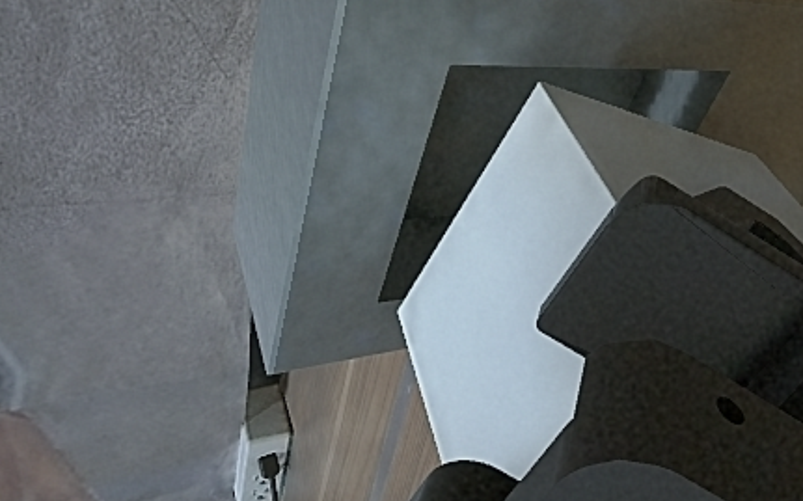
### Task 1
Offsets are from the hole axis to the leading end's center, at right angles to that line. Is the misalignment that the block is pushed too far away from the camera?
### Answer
Yes
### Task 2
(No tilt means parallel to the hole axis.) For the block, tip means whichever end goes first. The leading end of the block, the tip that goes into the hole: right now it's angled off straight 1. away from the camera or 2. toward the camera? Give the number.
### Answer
1
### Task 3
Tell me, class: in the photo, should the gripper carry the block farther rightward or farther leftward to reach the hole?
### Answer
It should carry it farther leftward.
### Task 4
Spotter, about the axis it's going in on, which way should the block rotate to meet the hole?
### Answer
Counterclockwise
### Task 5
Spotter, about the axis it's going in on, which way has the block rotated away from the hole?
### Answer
Clockwise
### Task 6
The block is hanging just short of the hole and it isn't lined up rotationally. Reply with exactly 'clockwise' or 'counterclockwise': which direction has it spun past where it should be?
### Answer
clockwise
